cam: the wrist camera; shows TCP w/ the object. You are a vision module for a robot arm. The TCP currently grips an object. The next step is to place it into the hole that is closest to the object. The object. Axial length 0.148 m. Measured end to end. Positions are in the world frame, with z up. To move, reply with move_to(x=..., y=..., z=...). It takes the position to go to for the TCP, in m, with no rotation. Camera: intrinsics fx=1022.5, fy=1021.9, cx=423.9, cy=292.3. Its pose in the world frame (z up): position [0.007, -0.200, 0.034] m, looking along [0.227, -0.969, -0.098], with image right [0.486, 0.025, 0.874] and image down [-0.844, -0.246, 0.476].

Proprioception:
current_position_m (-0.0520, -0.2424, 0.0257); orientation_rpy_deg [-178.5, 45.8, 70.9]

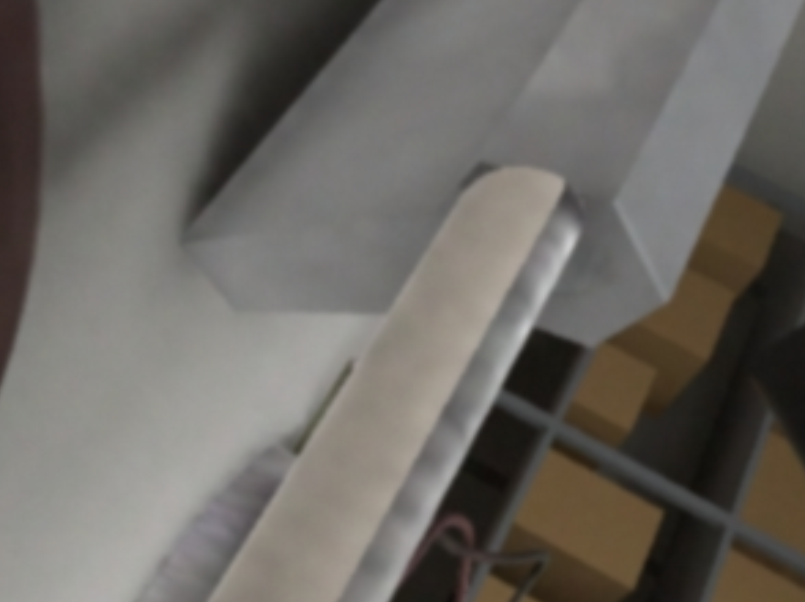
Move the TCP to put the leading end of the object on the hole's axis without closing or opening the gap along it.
move_to(x=-0.0545, y=-0.2494, z=0.0287)
